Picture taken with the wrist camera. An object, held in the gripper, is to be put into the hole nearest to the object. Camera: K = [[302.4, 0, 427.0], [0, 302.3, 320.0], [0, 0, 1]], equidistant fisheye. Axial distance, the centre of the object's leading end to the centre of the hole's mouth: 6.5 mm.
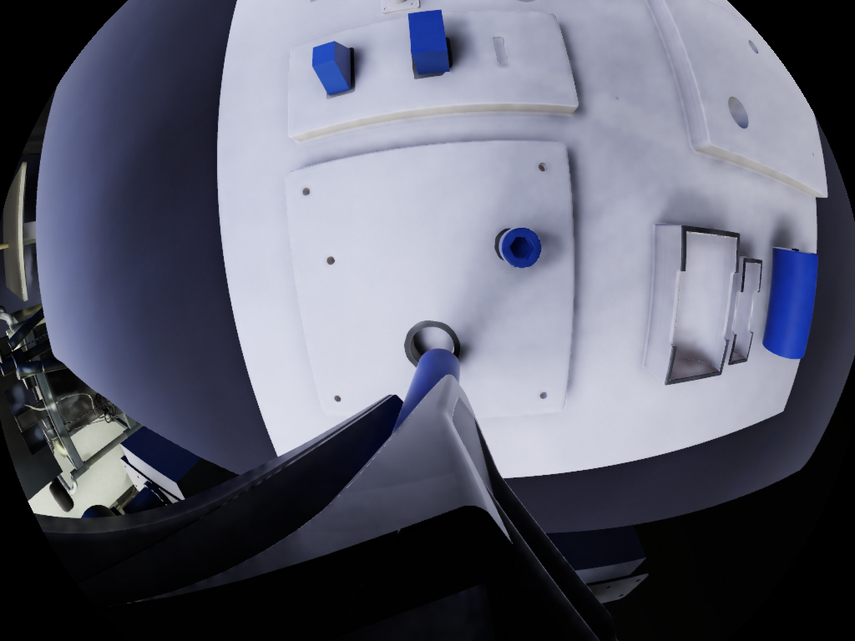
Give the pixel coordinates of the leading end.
(439,367)
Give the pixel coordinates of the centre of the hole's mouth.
(432,347)
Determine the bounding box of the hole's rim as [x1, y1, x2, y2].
[410, 326, 454, 367]
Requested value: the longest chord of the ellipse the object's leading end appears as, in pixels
42
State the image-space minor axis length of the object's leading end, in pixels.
38
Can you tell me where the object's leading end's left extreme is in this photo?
(418,362)
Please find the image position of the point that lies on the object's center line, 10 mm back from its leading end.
(436,379)
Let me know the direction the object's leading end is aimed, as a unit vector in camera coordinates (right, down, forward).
[0.13, -0.28, 0.95]
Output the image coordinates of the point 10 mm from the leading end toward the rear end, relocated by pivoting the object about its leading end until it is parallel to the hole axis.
(436,379)
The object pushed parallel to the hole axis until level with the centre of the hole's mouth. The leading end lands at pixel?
(440,360)
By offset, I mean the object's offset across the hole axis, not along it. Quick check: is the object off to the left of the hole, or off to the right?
It's off to the right.
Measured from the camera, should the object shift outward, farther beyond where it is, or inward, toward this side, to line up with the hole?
Inward
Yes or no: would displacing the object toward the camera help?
Yes
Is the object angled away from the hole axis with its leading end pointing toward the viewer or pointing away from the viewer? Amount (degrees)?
0.4 degrees toward
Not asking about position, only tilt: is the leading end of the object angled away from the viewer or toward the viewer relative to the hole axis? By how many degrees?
0.4 degrees toward
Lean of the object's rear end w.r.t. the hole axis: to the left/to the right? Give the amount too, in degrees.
0.5 degrees left
